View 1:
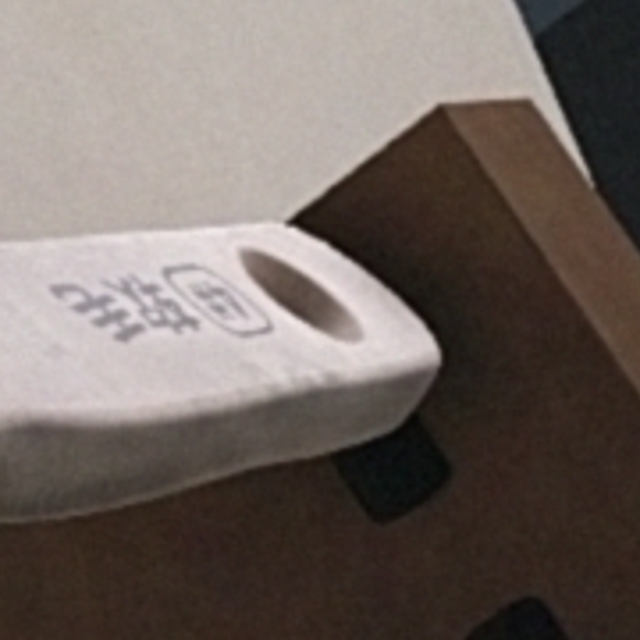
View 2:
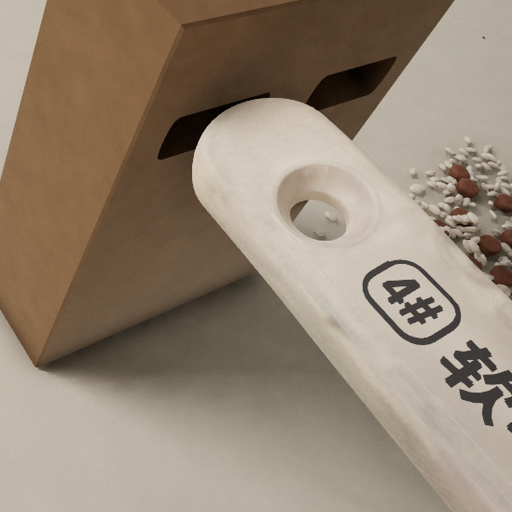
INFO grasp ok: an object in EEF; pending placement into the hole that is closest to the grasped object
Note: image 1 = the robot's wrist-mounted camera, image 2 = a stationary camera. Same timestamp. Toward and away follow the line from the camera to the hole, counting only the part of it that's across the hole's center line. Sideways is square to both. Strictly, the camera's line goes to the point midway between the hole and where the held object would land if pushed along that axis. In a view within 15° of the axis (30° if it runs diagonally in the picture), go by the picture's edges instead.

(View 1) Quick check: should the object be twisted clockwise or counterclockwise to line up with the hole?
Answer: clockwise
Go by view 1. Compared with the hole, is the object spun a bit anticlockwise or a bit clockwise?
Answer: anticlockwise
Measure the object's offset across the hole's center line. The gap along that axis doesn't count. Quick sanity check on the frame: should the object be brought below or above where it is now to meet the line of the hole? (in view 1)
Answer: Below
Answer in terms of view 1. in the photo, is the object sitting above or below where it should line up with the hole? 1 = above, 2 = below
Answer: 1
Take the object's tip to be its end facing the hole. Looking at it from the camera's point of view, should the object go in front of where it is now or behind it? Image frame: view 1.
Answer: behind
